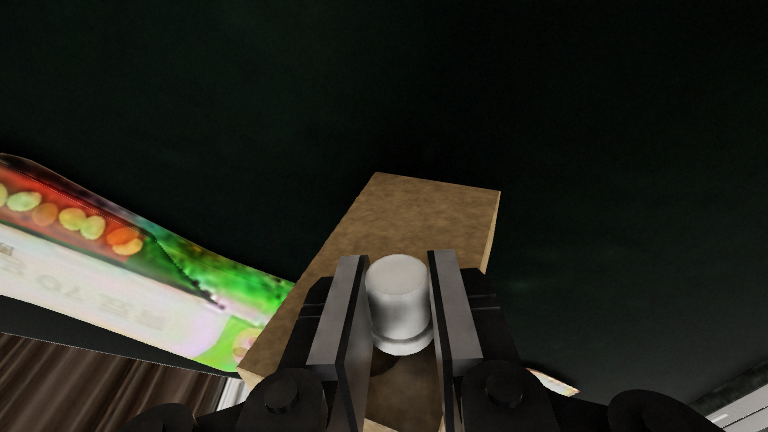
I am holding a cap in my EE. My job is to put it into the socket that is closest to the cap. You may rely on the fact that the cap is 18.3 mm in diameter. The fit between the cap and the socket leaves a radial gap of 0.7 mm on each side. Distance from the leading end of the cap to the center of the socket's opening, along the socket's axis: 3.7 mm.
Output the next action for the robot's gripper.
Tilt the cap's rear end 5 deg nearer to the camera, pivoting on its leading end. Move the cap 9.5 mm to the left and 0.9 mm nearer to the camera. Then guide it straight in.
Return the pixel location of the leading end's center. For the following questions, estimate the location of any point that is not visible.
(401, 325)
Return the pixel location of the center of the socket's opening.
(367, 341)
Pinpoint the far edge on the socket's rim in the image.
(364, 310)
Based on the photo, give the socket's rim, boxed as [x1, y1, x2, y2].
[331, 310, 404, 377]
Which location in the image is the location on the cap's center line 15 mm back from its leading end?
(397, 285)
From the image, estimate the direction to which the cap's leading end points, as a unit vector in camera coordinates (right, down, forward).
[0.09, 0.81, 0.58]
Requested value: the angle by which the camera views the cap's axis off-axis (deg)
38 deg
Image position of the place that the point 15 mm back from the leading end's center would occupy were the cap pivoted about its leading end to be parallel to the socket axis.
(398, 289)
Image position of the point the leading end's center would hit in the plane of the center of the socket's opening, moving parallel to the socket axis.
(402, 333)
